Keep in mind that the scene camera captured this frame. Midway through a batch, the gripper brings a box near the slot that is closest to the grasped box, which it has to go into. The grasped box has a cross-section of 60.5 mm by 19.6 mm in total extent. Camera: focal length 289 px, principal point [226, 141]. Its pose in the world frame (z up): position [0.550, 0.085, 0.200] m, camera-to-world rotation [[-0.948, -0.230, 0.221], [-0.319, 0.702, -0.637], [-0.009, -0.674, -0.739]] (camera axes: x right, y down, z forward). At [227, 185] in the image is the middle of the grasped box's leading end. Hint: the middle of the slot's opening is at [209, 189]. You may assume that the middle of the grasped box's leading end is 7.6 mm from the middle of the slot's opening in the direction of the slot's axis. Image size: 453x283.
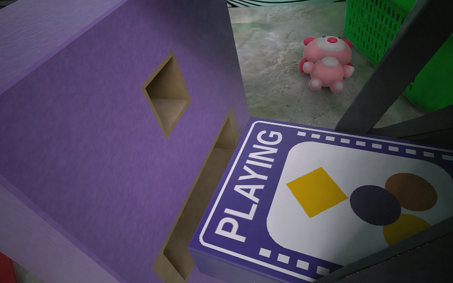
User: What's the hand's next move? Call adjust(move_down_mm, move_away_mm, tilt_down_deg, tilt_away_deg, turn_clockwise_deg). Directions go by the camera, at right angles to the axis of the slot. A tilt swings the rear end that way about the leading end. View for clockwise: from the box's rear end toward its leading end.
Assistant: adjust(2.4, 0.7, -5, -2, 0)
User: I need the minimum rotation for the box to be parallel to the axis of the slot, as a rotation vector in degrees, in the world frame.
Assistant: [1, 4, 3]
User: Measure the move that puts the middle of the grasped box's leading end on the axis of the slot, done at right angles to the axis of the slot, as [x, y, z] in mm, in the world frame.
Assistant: [-0.4, 1.6, -1.9]
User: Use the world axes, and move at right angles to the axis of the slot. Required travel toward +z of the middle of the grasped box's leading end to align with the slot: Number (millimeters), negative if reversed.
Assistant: -1.9
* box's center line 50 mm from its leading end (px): [370, 221]
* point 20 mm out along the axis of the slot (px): [258, 197]
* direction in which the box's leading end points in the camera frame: [-0.92, -0.17, 0.36]
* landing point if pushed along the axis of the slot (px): [209, 183]
